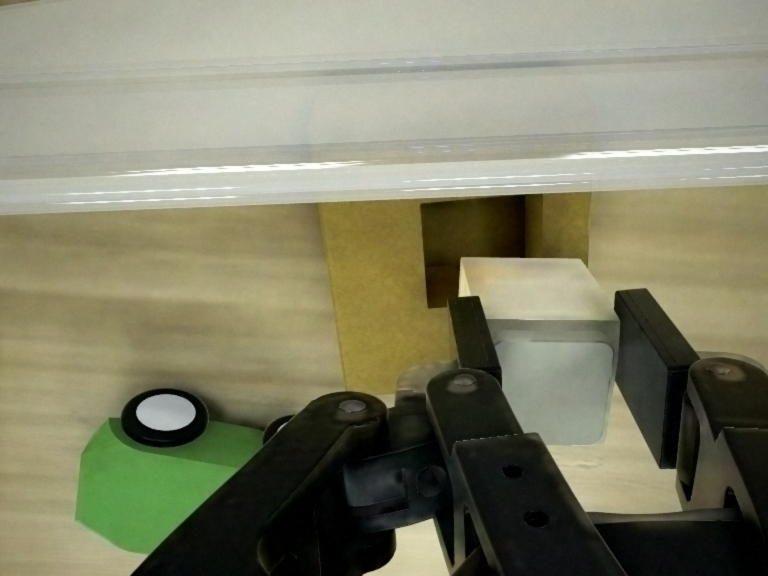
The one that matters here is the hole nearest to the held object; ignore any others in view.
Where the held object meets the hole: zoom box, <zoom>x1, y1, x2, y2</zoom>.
<zoom>320, 100, 710, 490</zoom>
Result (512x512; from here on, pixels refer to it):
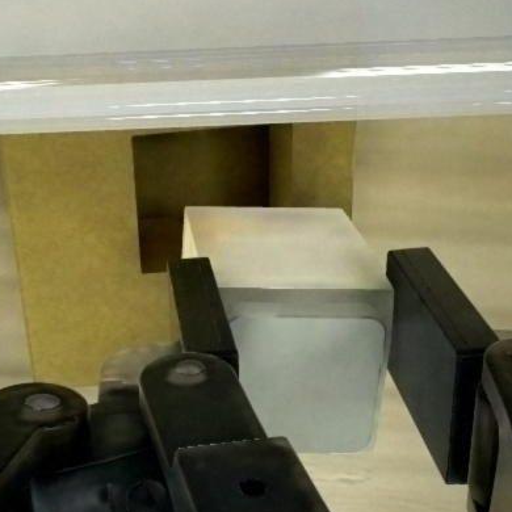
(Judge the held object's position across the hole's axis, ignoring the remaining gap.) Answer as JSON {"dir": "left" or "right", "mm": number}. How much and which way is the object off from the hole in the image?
{"dir": "right", "mm": 3.7}
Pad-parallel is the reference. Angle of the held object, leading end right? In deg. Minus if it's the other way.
-1
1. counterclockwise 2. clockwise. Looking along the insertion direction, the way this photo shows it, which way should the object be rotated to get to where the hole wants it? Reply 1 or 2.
1
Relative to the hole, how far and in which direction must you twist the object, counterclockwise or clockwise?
Twist it 6° counterclockwise.
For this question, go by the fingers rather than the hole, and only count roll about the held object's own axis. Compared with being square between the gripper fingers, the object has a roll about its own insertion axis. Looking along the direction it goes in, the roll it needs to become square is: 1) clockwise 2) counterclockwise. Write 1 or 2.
2
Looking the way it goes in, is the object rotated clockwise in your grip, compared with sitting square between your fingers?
Yes
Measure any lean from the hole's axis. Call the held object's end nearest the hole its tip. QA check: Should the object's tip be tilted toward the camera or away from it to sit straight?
The tip should be tilted 6° toward the camera.
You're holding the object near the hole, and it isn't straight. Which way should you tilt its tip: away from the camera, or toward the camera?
toward
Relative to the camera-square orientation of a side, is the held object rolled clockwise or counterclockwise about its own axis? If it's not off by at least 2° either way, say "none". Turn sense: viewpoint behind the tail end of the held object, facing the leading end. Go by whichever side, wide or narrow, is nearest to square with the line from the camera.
clockwise
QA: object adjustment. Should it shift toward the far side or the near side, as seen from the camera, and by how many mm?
Near side, 14.3 mm
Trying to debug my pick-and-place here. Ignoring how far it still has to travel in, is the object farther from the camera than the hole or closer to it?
Farther
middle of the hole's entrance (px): x=213, y=200
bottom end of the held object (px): x=257, y=278
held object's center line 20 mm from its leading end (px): x=274, y=323
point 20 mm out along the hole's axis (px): x=227, y=246
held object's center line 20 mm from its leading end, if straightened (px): x=275, y=332
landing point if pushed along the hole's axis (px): x=248, y=251
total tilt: 6°
